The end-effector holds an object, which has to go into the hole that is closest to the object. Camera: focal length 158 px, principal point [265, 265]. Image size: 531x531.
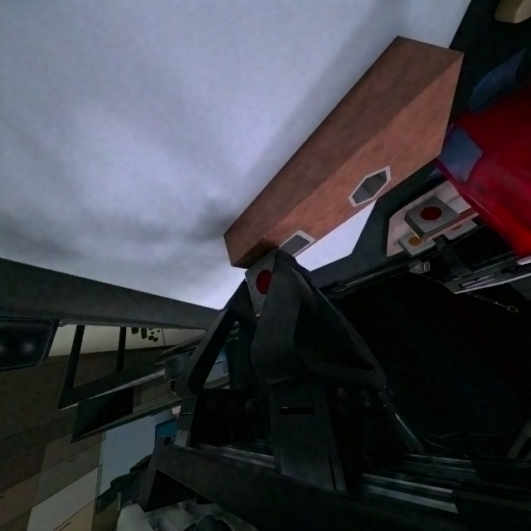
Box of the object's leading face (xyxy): [243, 247, 288, 274]
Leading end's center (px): [265, 262]
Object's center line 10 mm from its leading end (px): [270, 272]
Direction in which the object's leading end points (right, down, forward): [-0.33, -0.84, 0.42]
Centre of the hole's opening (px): [285, 252]
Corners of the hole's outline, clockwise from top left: [261, 262], [296, 234], [310, 242], [277, 266]
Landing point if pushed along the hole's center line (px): [265, 260]
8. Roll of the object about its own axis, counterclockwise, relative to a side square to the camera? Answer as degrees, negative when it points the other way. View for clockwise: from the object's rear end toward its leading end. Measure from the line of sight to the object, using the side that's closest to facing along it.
33
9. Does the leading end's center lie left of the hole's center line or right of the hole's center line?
Left
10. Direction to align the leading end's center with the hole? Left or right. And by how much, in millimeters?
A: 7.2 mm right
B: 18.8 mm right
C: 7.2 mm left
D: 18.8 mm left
B
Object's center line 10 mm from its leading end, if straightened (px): [269, 272]
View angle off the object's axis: 64 deg
